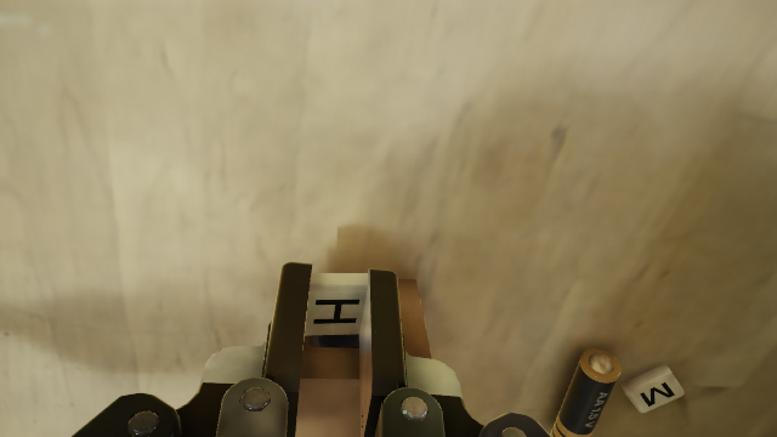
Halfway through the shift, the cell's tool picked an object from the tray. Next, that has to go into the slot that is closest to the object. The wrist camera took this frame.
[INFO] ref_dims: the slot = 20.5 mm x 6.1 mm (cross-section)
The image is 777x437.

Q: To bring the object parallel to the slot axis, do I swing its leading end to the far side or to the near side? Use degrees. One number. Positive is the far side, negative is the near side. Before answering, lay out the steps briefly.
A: If it were straight, the object would be seen about 43° from end-on
It's seen about 42° from end-on
Its tail end leans 43 - 42 = 1° to the near side, so its leading end points to the far side
Answer: -1
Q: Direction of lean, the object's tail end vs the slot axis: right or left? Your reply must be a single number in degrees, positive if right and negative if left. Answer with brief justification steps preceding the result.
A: Leading end at x=331, y=330
10 mm back along its center line: x=334, y=304
If it were straight, that would be at x=335, y=303
The difference has a component of 0.0 px right
At about 3.84 px/mm, that's 0.0 / 3.84 = 0.0 mm
Its tail end leans asin(0.0 / 10) = 0° that way
Answer: 0
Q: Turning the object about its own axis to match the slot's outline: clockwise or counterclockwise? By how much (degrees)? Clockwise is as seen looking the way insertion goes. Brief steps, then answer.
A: Across its leading end, its midline runs from x=295, y=331 to x=365, y=329
Matched to the slot, that would run from x=295, y=329 to x=366, y=331
So it's rolled about 4° counterclockwise
Answer: clockwise, 4°
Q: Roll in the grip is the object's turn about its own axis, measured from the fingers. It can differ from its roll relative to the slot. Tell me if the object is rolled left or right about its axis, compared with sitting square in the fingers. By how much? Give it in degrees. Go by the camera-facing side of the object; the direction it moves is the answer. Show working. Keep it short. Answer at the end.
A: Across its leading end, its midline runs from x=295, y=331 to x=365, y=329
Square in the fingers, that would run from x=296, y=327 to x=366, y=332
So it's rolled about 8° right
Answer: right, 8°
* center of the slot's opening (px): x=355, y=337
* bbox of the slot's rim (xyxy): [318, 328, 393, 347]
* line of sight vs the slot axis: 42°
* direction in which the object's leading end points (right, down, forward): [-0.15, 0.79, 0.60]
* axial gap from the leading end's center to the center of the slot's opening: 2.4 mm
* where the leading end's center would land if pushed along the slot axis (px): x=330, y=336
